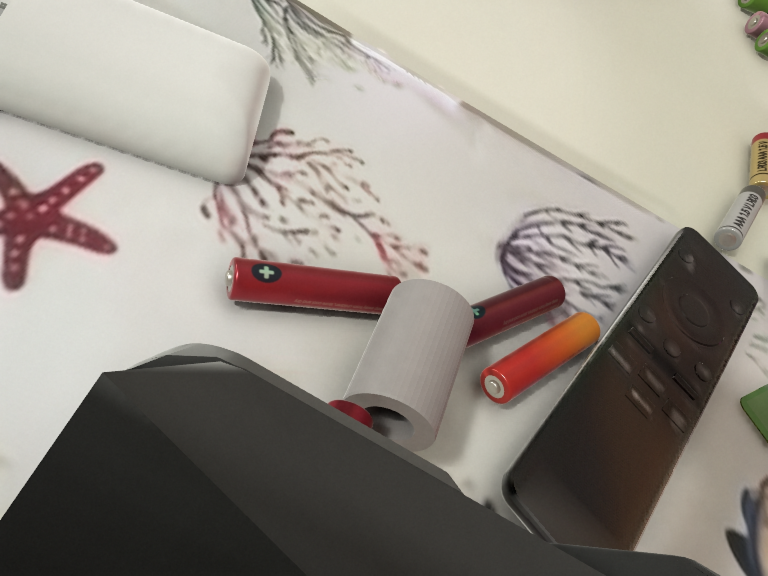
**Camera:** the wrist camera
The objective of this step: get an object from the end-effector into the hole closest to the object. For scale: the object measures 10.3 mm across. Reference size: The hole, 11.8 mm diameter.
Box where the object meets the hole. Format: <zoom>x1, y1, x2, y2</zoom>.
<zoom>250, 290, 470, 510</zoom>
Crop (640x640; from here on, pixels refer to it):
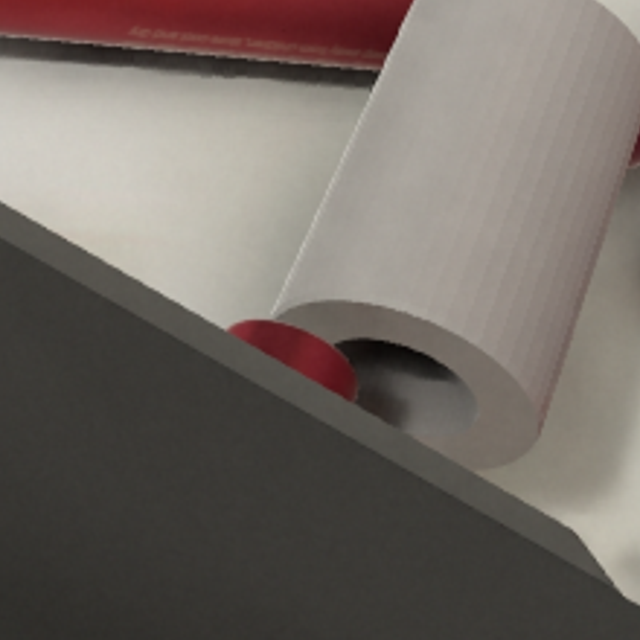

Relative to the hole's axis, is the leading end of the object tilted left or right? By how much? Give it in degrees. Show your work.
Leading end at (297, 345)
10 mm back along its center line: (241, 474)
If it were straight, that would be at (241, 473)
The difference has a component of 1.1 px right
At about 15.58 px/mm, that's 1.1 / 15.58 = 0.1 mm
Its rear end leans asin(0.1 / 10) = 1° that way, so its leading end points left
Final answer: left, 1°

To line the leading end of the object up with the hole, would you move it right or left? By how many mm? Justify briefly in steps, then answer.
Leading end at (297, 345), hole at (398, 389)
Gap along the axis ≈ 2.1 mm
Pushed straight in, it lands at (308, 319)
Its miss has a component of 110.1 px left
Scale that way ≈ 14.52 px/mm
Offset = 110.1 / 14.52 = 7.6 mm
Final answer: right, 7.6 mm

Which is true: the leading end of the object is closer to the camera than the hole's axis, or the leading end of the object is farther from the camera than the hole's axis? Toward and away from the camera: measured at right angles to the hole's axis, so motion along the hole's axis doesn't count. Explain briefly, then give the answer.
Leading end at (297, 345), hole at (398, 389)
Gap along the axis ≈ 2.1 mm
Pushed straight in, it lands at (308, 319)
Its miss has a component of 28.5 px closer to the camera
Scale that way ≈ 7.1 px/mm
Offset = 28.5 / 7.1 = 4.0 mm
Final answer: closer

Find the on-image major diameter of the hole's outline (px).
167 px

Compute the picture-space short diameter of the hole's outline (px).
82 px

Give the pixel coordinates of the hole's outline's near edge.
(417, 350)

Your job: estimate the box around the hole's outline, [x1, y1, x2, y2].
[321, 338, 478, 437]

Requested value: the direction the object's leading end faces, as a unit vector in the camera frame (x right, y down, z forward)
[0.32, -0.71, 0.62]
